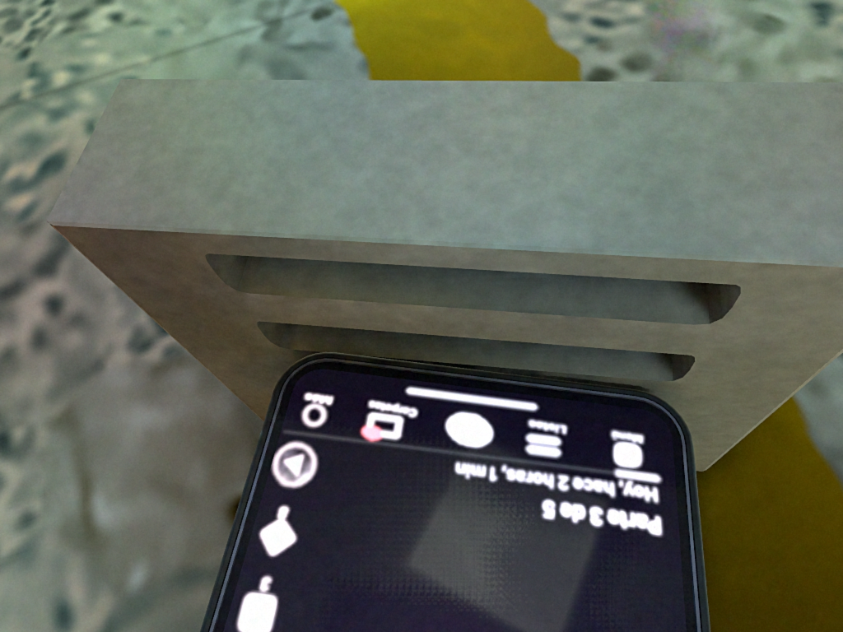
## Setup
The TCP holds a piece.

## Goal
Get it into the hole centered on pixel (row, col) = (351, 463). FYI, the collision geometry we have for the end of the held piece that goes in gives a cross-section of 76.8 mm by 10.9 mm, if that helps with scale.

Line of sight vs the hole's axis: 65.7 degrees
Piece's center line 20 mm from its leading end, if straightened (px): x=470, y=481

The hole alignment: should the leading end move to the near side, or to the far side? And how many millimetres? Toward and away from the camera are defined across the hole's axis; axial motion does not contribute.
10 mm to the near side

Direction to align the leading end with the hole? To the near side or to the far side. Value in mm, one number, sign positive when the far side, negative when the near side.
-10
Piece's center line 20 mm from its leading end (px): x=470, y=478

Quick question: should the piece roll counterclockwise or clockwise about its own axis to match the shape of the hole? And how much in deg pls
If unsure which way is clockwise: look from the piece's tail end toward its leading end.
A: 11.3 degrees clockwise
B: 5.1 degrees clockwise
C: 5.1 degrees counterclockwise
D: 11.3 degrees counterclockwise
C

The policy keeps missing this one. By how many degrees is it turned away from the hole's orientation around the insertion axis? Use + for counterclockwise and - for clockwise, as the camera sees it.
-5.1°

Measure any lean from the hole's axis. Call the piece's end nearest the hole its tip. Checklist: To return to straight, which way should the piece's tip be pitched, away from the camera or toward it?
The tip should be pitched 4.5° toward the camera.

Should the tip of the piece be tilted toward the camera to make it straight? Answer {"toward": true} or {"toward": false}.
{"toward": true}
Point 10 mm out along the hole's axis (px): x=457, y=403
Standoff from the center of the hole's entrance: 1 mm
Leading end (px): x=481, y=378
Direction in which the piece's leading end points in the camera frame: [0.15, -0.84, 0.52]
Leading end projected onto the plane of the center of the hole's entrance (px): x=481, y=374
